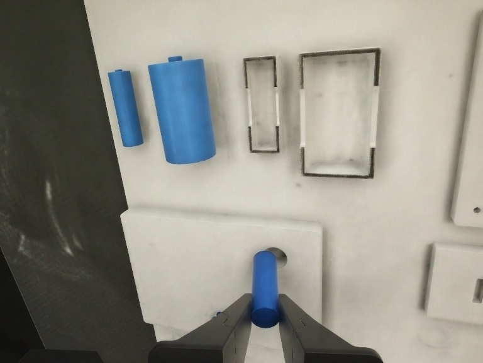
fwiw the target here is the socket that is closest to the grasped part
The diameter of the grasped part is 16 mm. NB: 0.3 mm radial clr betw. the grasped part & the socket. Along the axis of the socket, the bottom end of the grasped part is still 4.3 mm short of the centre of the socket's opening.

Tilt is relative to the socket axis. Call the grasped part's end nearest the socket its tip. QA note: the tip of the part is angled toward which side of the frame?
Left

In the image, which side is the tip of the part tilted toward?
Left

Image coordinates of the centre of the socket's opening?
(274, 258)

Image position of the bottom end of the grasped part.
(264, 260)

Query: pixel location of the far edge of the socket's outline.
(270, 267)

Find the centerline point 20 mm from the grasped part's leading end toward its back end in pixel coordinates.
(264, 280)

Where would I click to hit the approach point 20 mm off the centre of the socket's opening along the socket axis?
(267, 276)

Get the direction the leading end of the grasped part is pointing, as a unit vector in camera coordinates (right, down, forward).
[0.06, -0.42, 0.90]

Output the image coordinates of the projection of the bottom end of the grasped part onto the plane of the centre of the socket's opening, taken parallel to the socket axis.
(266, 256)
